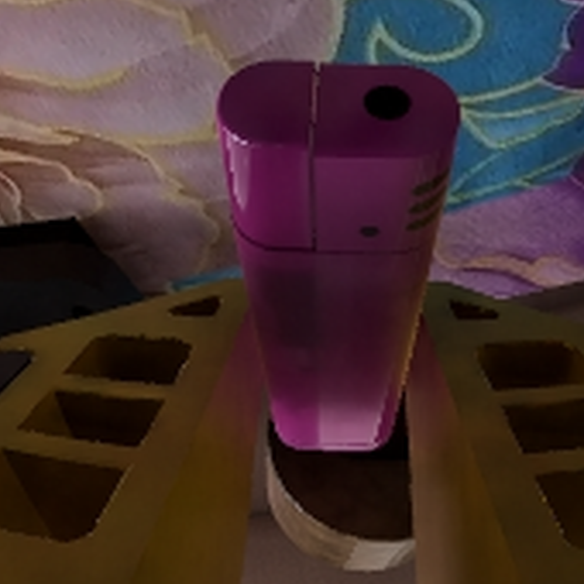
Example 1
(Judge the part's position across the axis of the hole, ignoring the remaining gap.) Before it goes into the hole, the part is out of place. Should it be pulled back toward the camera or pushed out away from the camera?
Pushed out

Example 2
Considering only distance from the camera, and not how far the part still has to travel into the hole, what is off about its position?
It is too close to the camera

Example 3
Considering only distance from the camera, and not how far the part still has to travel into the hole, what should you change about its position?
Move it farther from the camera

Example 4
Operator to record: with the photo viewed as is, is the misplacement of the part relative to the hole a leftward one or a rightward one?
Leftward

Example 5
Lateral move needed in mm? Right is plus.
8.9 mm

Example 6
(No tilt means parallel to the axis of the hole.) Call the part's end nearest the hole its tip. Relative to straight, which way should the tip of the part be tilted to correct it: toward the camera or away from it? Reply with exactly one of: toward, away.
toward

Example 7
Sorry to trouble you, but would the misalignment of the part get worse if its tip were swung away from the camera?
Yes

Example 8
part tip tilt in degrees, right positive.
3
